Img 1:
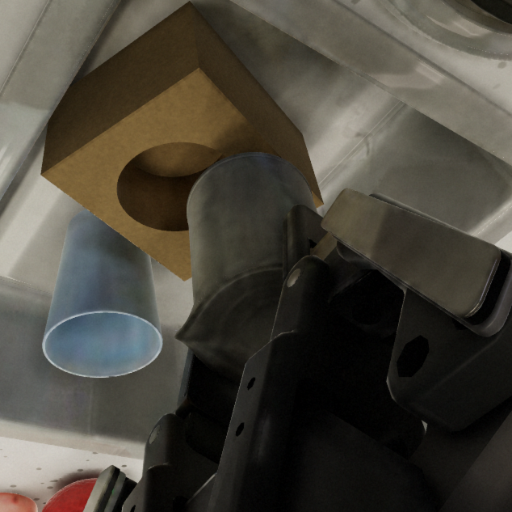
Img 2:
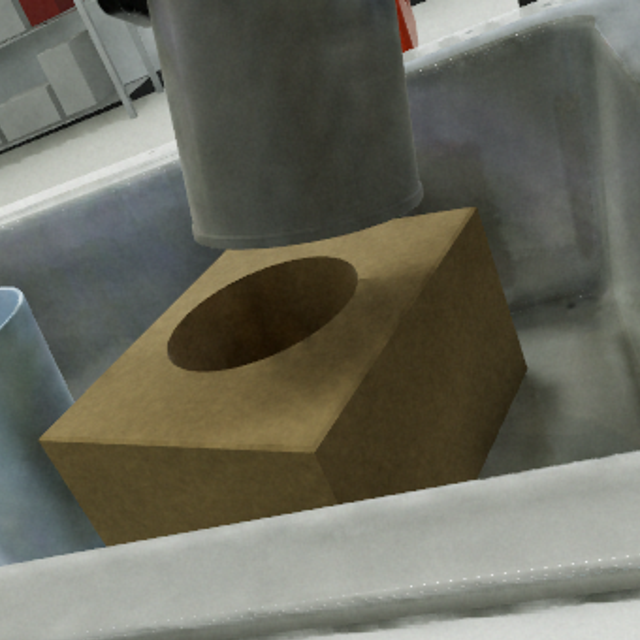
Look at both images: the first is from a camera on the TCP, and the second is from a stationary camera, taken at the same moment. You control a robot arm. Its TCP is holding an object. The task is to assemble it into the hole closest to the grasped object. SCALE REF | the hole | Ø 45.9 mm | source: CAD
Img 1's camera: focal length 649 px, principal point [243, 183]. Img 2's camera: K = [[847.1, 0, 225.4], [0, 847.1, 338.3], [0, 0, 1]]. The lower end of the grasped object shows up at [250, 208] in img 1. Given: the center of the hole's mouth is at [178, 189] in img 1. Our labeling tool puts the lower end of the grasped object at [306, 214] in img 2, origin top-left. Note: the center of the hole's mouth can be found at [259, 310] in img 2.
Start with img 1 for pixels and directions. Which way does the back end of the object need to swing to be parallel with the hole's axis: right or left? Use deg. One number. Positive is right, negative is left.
0.7

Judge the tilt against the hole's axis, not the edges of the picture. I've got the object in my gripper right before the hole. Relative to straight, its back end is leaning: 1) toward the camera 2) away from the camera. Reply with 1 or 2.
1

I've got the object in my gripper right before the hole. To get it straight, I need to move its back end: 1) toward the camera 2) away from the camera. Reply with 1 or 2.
2

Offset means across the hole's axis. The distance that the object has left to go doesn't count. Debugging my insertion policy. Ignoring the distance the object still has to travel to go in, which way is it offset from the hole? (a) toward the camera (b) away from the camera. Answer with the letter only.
a

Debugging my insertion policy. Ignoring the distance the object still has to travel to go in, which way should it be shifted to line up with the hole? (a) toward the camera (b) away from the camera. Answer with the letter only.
b

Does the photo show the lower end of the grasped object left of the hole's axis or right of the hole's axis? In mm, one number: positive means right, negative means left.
24.3
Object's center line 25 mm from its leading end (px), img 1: [258, 250]
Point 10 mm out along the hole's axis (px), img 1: [180, 208]
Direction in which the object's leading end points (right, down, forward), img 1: [-0.10, -0.49, 0.86]
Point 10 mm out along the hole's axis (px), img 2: [242, 272]
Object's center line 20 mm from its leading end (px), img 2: [288, 107]
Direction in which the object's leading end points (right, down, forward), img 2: [0.20, 0.92, 0.34]
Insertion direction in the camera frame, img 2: [0.40, 0.82, 0.41]
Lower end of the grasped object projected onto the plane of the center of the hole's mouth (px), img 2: [347, 315]
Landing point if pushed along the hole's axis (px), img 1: [241, 163]

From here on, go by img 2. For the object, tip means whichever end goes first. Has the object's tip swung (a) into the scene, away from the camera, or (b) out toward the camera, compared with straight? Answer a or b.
b

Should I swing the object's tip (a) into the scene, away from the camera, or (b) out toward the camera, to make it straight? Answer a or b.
a

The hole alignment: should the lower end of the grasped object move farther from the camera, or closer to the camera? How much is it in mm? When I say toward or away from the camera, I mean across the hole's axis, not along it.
19.9 mm farther

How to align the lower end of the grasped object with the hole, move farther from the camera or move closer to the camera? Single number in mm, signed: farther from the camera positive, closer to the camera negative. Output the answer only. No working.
19.9
